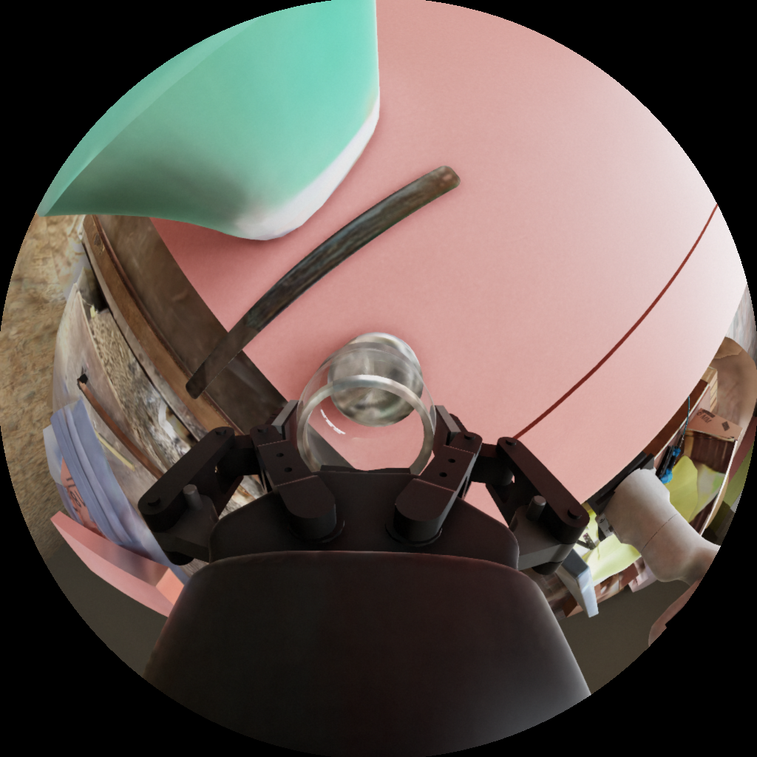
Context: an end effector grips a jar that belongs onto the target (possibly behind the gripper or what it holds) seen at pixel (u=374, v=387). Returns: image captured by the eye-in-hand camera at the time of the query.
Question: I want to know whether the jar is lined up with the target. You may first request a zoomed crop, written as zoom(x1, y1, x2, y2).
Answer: zoom(270, 320, 430, 480)
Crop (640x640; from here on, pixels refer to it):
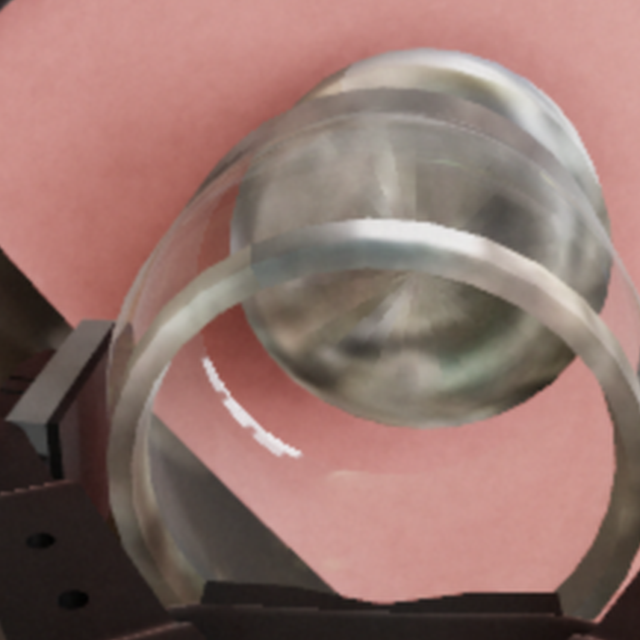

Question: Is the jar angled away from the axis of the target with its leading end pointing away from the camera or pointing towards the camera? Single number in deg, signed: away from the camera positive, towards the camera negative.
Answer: 1

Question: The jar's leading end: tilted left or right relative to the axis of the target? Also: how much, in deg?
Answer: 4° left

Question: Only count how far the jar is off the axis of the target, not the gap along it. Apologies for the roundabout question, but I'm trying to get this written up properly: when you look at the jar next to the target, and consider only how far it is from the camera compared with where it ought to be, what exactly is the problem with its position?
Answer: It's too far from the camera

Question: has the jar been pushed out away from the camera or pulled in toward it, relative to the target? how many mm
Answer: pushed out away from the camera, 4.9 mm

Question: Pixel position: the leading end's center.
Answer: (390, 303)

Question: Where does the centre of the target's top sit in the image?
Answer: (416, 268)

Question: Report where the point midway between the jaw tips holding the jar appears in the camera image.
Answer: (386, 389)

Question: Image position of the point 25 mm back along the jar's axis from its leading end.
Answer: (386, 366)

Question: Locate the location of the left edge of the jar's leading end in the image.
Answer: (187, 264)

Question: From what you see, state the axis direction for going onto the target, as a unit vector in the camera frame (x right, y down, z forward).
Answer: [0.05, -0.32, 0.95]

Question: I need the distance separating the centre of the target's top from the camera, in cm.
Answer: 18.4 cm

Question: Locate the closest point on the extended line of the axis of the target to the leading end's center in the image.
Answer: (413, 281)

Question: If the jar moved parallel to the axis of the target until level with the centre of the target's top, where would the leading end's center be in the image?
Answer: (393, 290)
